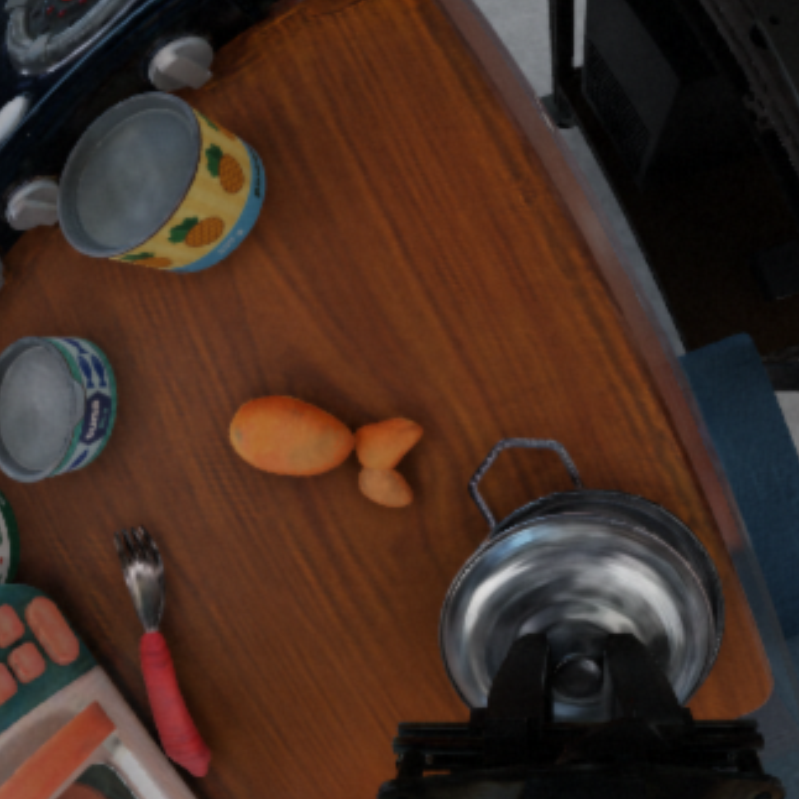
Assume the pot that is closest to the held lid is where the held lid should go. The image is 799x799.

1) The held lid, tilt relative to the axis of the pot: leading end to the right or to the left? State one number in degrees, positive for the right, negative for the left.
1
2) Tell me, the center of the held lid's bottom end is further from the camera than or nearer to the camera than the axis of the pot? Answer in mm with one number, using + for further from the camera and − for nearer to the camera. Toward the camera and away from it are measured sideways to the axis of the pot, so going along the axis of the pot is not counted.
0.8
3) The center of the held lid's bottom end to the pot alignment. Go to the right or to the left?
Right
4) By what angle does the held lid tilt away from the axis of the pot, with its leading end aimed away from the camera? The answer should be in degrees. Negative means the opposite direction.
-8
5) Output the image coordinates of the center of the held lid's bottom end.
[578, 641]
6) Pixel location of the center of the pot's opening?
[592, 624]
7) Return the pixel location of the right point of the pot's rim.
[721, 614]
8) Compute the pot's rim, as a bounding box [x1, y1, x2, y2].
[461, 493, 719, 737]
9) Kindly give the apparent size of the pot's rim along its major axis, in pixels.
259 px
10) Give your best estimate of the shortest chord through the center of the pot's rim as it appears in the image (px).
243 px
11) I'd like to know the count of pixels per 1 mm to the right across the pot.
2.7
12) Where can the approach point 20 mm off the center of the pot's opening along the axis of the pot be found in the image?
[594, 644]
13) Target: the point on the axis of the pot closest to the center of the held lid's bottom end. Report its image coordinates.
[593, 638]
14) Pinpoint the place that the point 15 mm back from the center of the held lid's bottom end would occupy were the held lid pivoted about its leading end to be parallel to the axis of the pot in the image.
[579, 658]
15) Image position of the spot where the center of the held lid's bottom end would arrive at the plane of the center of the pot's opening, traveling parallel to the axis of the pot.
[578, 627]
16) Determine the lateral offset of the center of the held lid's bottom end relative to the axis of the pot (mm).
5.2 mm
